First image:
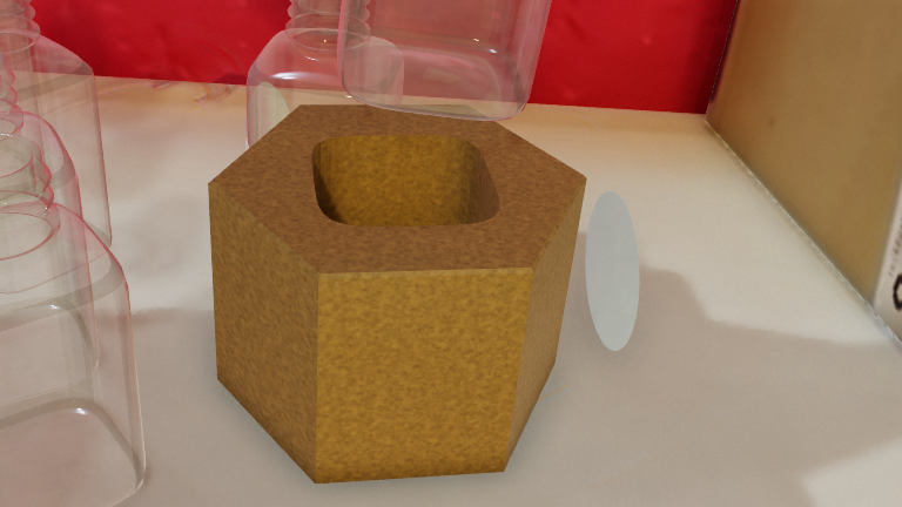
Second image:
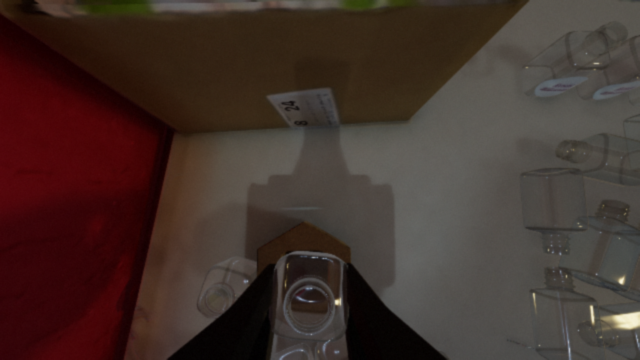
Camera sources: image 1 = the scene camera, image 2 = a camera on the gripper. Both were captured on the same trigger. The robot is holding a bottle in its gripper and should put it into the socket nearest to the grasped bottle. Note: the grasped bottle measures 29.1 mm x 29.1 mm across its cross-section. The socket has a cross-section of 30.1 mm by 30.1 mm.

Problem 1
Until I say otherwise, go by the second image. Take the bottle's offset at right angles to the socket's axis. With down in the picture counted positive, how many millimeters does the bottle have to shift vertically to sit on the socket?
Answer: 2.1 mm
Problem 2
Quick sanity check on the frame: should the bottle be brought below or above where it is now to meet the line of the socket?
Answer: Below
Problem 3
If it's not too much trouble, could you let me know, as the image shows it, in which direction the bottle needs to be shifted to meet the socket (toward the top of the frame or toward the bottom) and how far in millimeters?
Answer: Toward the bottom of the frame, 2.1 mm
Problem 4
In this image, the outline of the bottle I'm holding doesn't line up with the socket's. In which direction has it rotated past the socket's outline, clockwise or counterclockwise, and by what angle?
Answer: Clockwise, 5.6°.
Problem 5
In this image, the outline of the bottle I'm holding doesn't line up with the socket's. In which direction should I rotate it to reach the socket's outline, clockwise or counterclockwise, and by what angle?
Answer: Counterclockwise, 5.6°.
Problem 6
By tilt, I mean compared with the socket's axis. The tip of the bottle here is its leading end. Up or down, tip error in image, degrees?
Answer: Down 4.9°
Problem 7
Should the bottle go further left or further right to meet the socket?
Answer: left
